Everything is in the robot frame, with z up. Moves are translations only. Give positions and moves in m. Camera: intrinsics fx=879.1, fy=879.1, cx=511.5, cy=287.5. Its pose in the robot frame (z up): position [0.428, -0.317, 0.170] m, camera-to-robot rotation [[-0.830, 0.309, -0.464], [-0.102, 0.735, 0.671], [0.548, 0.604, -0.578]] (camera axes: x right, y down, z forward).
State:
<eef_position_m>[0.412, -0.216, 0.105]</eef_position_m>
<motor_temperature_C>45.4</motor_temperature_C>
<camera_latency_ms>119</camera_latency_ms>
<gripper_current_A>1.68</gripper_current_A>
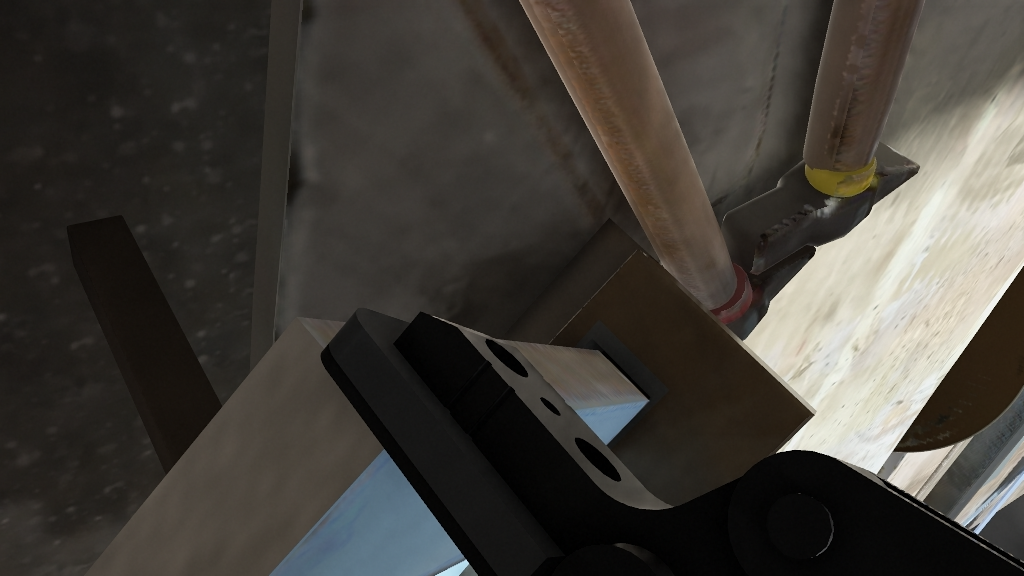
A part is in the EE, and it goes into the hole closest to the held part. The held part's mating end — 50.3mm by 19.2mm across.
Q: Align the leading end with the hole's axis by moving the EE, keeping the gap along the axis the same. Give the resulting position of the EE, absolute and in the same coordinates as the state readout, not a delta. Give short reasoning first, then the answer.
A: Now at [0.412, -0.216, 0.105]
Move by [0.002, 0.001, -0.004]
x: 0.412 + 0.002 = 0.414
y: -0.216 + 0.001 = -0.215
z: 0.105 - 0.004 = 0.101
Answer: [0.414, -0.215, 0.101]
